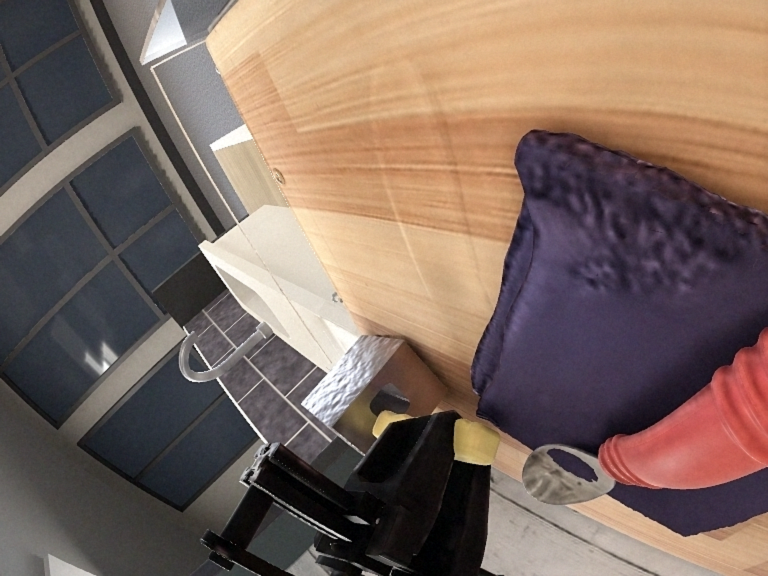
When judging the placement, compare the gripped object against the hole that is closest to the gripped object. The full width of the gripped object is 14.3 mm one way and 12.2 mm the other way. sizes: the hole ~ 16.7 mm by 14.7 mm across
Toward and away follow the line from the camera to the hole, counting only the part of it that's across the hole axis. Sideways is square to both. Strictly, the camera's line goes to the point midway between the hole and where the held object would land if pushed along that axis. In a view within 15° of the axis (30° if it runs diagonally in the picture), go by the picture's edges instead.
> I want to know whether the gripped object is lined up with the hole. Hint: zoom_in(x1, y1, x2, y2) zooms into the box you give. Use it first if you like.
zoom_in(280, 360, 470, 550)
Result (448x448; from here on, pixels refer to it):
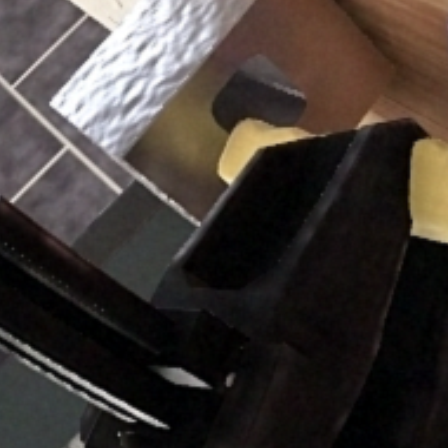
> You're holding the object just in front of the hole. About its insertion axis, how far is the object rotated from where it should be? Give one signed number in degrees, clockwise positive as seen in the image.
-15°
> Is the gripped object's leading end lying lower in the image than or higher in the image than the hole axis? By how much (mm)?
Lower, 8.8 mm
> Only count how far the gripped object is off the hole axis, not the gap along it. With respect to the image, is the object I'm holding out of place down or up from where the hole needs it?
down
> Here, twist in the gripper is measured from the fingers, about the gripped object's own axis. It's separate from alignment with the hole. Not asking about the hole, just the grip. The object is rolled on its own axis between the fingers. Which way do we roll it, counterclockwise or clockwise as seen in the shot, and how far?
Clockwise, 14°
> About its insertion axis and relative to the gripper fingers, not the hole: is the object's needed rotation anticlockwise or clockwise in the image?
clockwise
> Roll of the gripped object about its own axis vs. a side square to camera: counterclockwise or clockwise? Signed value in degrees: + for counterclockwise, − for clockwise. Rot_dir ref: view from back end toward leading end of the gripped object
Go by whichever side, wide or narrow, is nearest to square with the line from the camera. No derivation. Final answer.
-10
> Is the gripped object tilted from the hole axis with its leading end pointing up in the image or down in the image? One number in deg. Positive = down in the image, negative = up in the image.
9
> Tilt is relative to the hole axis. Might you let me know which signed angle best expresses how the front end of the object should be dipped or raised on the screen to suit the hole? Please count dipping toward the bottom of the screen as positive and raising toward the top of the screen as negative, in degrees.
-9°
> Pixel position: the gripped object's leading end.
[251, 158]
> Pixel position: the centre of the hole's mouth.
[259, 107]
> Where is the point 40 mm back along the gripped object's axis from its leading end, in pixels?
[412, 187]
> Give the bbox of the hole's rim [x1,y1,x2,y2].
[211, 55, 306, 154]
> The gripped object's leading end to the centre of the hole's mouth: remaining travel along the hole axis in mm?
3.3 mm
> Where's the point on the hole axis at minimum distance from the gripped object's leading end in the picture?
[269, 111]
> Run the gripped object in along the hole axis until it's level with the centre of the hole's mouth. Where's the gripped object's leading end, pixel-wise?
[242, 153]
